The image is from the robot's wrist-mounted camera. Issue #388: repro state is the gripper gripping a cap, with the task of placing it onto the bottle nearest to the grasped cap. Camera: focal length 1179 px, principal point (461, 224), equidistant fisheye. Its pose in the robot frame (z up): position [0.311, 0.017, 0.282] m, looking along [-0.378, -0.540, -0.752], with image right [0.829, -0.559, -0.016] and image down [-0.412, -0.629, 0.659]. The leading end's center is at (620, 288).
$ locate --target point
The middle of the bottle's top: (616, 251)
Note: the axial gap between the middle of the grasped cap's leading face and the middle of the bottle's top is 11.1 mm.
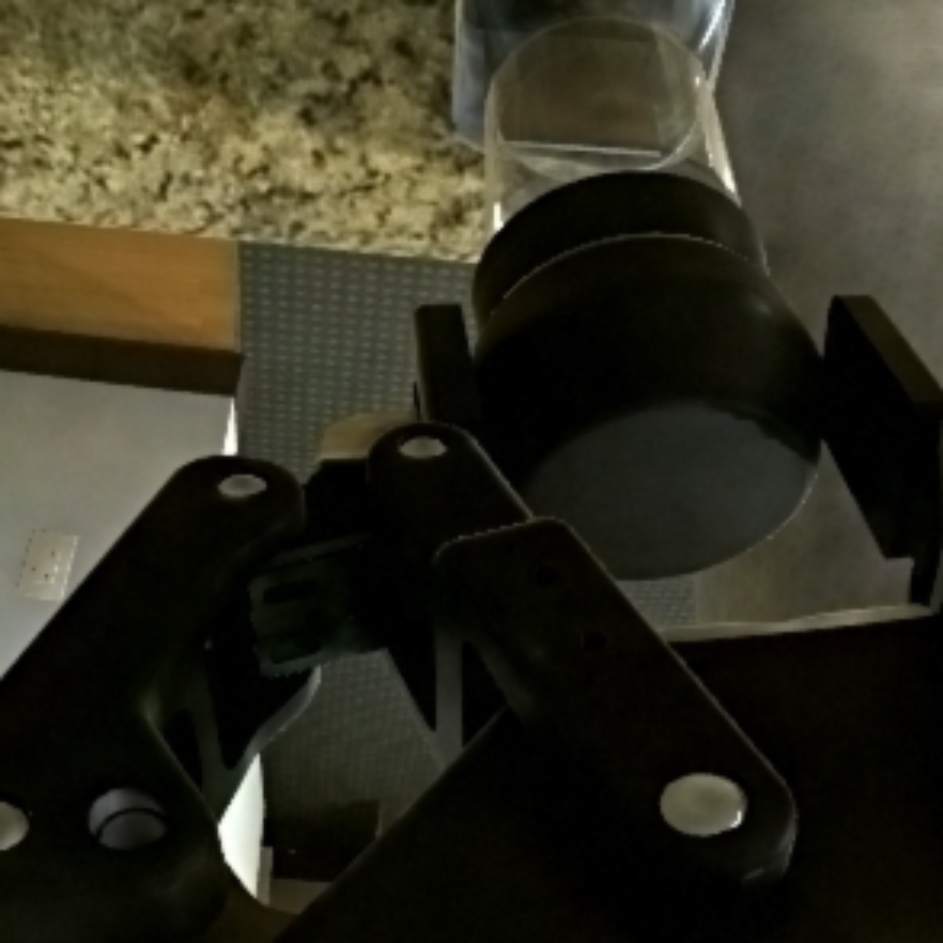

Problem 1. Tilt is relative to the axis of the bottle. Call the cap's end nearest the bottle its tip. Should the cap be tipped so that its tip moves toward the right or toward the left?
Its tip should move toward the right.
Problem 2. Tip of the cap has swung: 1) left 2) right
1
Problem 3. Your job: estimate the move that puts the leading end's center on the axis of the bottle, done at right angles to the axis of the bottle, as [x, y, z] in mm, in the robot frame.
[-0.7, -2.0, 0.0]
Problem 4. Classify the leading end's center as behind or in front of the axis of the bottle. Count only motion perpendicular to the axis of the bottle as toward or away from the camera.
In front
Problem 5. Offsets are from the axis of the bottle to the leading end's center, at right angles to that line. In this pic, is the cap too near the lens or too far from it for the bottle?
Too near
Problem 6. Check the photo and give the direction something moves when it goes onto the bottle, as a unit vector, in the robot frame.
[0.00, 0.00, -1.00]
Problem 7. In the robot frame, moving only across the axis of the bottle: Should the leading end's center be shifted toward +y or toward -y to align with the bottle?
-y
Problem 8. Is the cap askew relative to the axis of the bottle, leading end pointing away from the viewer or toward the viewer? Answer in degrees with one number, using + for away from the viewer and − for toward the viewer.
1
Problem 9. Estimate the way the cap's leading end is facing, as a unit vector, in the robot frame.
[-0.07, 0.01, -1.00]
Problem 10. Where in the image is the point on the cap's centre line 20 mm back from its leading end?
(639, 380)
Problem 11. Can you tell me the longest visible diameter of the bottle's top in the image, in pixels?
254
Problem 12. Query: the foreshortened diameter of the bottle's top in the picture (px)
186
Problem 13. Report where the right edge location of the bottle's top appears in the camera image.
(743, 235)
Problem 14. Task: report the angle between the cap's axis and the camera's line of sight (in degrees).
44
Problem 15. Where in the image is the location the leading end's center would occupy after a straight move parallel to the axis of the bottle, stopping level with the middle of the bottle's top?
(614, 242)
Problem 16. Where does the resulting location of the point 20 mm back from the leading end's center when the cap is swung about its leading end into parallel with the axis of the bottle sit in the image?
(630, 383)
